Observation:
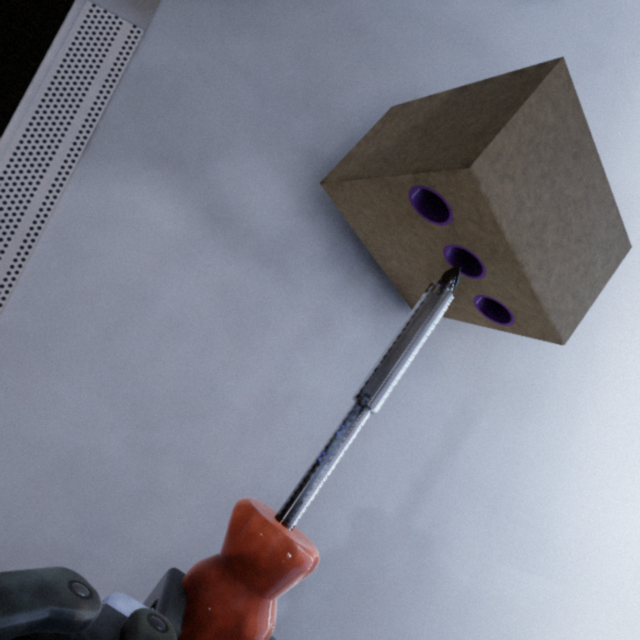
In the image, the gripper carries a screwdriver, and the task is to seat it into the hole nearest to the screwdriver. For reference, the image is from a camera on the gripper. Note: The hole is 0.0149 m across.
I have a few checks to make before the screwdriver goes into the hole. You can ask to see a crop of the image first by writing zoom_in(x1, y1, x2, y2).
zoom_in(380, 200, 530, 350)
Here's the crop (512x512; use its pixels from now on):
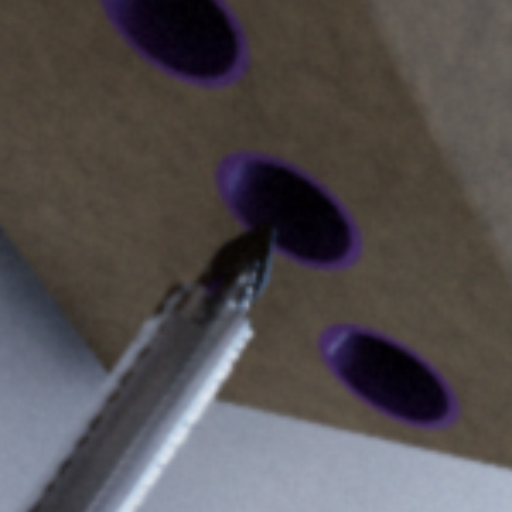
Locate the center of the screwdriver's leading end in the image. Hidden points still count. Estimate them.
(271, 225)
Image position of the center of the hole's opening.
(287, 212)
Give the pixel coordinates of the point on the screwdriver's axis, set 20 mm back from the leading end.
(165, 380)
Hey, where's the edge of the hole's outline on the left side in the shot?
(229, 170)
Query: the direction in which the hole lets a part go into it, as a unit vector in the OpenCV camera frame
[0.63, -0.74, 0.24]
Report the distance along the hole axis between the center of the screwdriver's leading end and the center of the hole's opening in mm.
5.3 mm
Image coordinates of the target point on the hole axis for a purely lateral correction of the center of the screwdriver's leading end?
(258, 248)
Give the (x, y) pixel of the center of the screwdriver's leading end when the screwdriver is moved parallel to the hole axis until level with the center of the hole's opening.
(300, 188)
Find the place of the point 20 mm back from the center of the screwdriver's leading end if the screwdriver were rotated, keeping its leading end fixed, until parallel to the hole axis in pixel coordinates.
(155, 370)
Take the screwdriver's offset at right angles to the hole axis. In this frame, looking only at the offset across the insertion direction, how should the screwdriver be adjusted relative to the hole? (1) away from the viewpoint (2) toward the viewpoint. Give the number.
1
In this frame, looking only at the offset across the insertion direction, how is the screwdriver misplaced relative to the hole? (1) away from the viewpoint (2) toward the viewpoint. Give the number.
2
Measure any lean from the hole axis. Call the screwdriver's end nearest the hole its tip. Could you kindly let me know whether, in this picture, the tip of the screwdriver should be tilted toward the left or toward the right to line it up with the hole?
The tip should be tilted toward the right.
